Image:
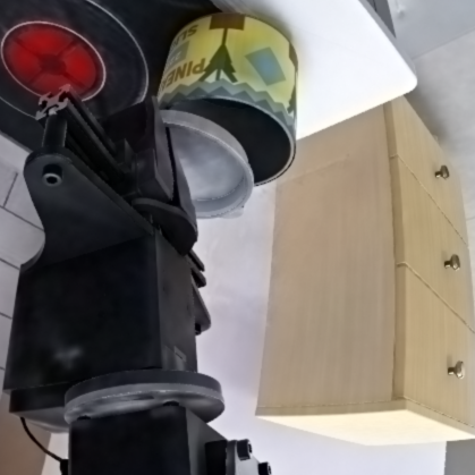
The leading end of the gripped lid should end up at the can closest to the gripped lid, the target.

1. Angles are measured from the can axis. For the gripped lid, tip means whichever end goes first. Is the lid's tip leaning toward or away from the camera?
It's leaning away from the camera.
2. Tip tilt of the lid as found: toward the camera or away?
As found, the tip is tilted 2° away from the camera.
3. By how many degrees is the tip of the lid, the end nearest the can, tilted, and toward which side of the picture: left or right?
3° to the right
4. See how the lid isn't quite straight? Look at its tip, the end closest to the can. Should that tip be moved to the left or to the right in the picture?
Left
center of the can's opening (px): [220, 146]
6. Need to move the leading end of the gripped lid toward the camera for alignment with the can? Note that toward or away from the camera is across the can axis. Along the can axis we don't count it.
yes
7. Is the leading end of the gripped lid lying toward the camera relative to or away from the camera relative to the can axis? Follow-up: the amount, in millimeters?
away, 5.1 mm
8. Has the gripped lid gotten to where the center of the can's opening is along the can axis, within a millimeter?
no
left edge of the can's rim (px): [152, 133]
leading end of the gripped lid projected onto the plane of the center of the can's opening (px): [183, 147]
